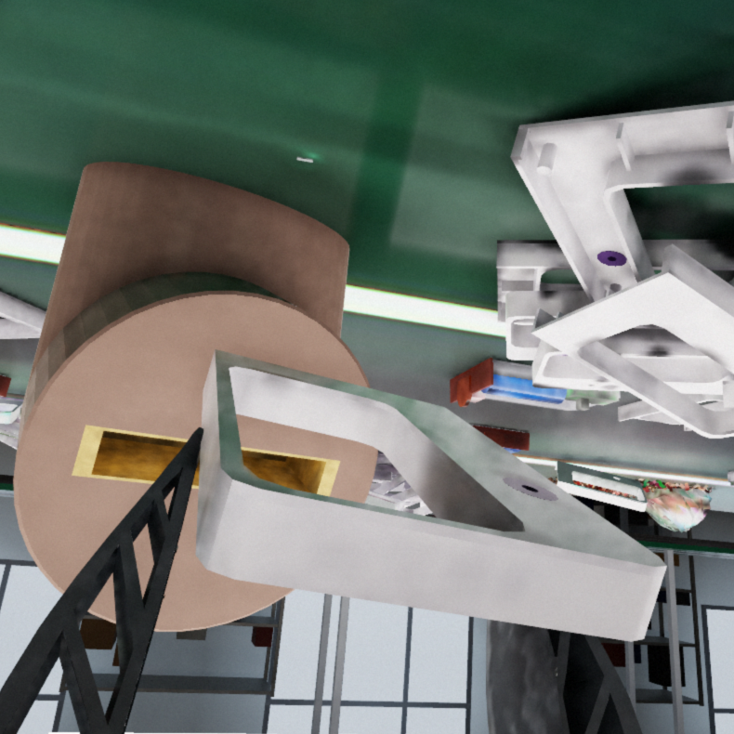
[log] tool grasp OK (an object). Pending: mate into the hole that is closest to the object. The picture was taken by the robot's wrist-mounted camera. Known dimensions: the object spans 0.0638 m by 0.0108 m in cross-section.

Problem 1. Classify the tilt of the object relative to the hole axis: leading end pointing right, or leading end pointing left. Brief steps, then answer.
Leading end at (330, 399)
50 mm back along its center line: (375, 458)
If it were straight, that would be at (423, 475)
The difference has a component of 46.2 px left
At about 4.68 px/mm, that's 46.2 / 4.68 = 9.9 mm
Its back end leans asin(9.9 / 50) = 11° that way, so its leading end points right
Answer: Right
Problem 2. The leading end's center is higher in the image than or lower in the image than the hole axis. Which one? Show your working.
Leading end at (330, 399), hole at (218, 467)
Gap along the axis ≈ 22.9 mm
Pushed straight in, it lands at (301, 375)
Its miss has a component of 77.3 px up in the image
Scale that way ≈ 3.27 px/mm
Offset = 77.3 / 3.27 = 23.6 mm
Answer: Higher
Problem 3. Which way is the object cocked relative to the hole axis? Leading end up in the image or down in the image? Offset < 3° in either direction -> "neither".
Down
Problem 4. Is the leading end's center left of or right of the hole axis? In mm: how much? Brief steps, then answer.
Leading end at (330, 399), hole at (218, 467)
Gap along the axis ≈ 22.9 mm
Pushed straight in, it lands at (301, 375)
Its miss has a component of 87.3 px right
Scale that way ≈ 3.44 px/mm
Offset = 87.3 / 3.44 = 25.4 mm
Answer: Right, 25.4 mm
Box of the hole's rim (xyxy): [91, 430, 326, 498]
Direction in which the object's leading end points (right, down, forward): [-0.26, -0.11, 0.96]
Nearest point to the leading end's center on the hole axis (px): (238, 502)
